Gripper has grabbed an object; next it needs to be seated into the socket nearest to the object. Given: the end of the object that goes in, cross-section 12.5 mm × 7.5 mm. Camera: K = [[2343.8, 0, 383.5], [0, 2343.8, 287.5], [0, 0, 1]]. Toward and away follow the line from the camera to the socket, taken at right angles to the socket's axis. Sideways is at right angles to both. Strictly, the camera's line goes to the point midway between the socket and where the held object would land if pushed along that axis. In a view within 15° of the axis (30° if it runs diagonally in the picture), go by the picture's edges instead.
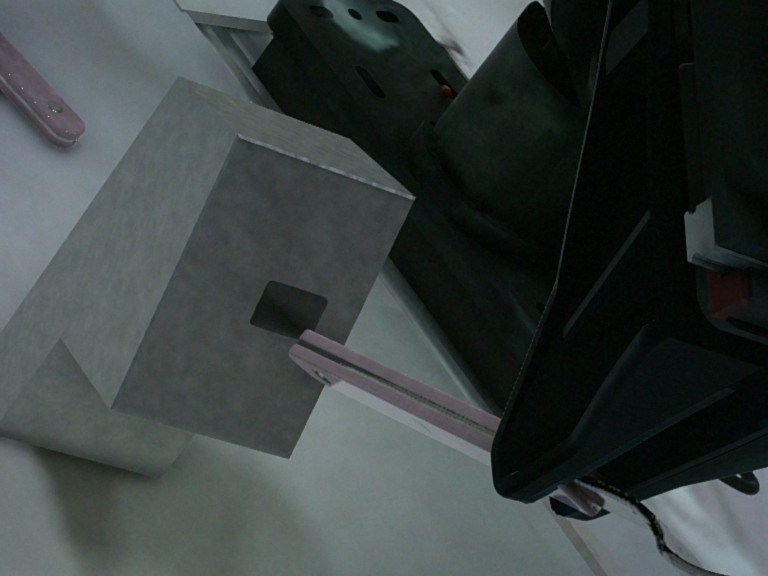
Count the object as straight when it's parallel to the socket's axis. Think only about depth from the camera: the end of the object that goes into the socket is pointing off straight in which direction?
Away from the camera

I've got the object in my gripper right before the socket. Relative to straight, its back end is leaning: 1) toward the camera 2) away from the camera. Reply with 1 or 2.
1

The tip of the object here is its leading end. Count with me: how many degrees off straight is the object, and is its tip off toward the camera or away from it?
5 degrees, away from the camera.

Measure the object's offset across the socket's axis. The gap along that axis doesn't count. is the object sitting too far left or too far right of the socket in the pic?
too far left

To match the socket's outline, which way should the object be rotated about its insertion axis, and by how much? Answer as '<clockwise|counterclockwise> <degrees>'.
counterclockwise 21

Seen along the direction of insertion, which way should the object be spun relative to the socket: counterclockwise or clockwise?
It should be spun counterclockwise.

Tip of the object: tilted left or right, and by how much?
Left by 11°

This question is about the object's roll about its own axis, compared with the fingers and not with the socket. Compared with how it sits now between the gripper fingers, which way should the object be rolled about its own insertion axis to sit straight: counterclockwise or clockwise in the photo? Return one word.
counterclockwise

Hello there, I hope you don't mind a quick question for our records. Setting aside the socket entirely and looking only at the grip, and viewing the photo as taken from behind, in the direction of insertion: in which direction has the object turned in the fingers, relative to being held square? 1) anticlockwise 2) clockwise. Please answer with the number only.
2

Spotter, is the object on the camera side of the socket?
No

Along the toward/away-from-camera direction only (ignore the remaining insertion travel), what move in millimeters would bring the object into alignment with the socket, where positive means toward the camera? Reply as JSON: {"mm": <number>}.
{"mm": 1.4}
